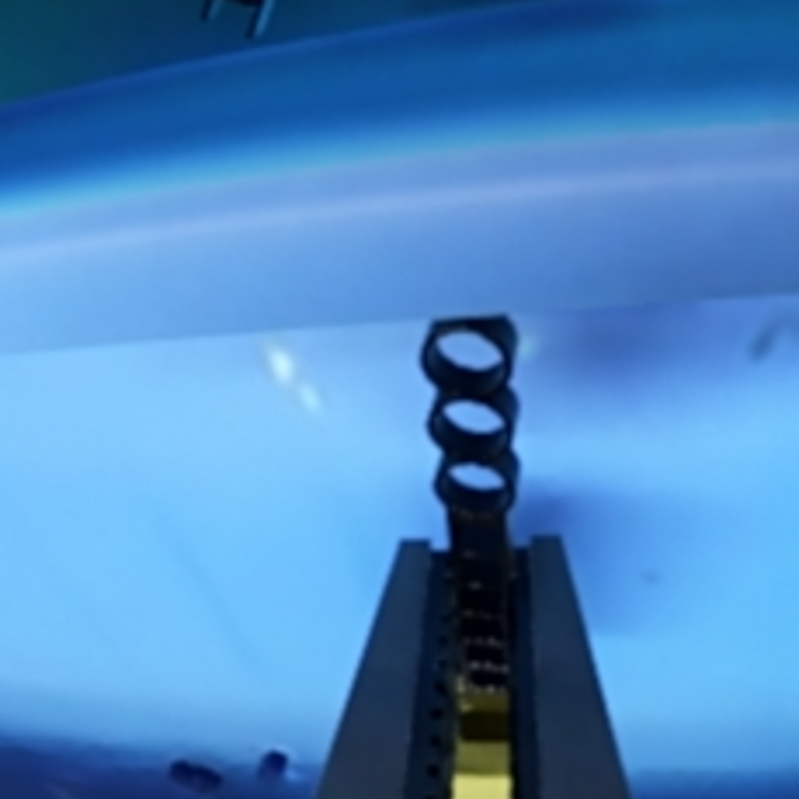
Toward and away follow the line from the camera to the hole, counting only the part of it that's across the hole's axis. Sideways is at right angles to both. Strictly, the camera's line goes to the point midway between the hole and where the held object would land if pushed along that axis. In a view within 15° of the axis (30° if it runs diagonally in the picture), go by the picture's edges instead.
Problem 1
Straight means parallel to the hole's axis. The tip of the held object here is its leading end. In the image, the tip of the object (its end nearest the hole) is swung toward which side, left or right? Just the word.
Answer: right

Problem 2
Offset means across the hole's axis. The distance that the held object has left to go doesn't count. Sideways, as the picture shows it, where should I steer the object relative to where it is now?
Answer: Further right

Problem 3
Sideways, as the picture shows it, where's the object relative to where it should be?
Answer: Too far left

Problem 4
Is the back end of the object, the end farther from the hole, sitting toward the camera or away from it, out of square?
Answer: Away from it

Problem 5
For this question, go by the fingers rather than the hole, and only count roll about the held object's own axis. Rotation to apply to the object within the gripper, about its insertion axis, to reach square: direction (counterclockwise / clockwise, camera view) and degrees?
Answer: counterclockwise, 9°

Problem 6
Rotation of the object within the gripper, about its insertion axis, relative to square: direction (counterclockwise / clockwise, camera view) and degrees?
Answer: clockwise, 9°

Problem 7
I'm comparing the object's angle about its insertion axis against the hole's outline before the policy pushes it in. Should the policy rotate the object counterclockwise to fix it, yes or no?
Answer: Yes.

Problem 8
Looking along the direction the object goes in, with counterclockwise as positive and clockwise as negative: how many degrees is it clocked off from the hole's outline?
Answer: -11°

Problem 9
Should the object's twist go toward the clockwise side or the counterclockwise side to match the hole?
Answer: counterclockwise
